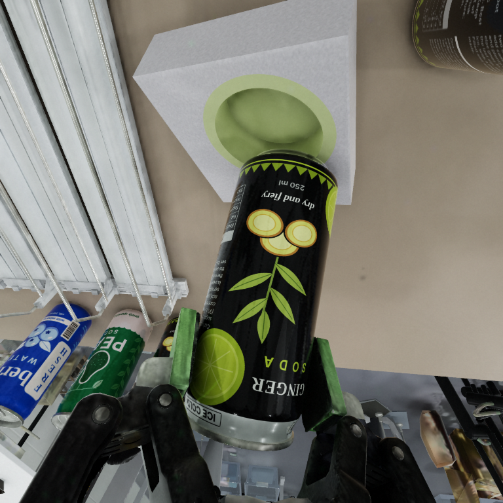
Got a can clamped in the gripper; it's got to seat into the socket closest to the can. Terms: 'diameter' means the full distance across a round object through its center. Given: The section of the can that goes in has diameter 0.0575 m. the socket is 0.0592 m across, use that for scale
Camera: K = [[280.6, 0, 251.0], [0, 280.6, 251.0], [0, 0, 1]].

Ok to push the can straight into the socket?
Not yet. Tilt the can's back end 6 deg nearer to the camera, pivoting on its leading end. Move the can 0.0169 m to the left and 0.0166 m nearer to the camera. Then push it straight in.

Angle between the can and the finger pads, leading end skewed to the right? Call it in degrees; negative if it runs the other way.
0
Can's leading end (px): [289, 172]
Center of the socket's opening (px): [267, 137]
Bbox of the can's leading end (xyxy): [250, 147, 330, 192]
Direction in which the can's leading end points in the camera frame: [0.22, -0.94, 0.25]
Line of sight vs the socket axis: 48 deg
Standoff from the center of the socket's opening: 0.0066 m
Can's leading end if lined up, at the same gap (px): [265, 147]
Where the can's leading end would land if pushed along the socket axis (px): [291, 163]
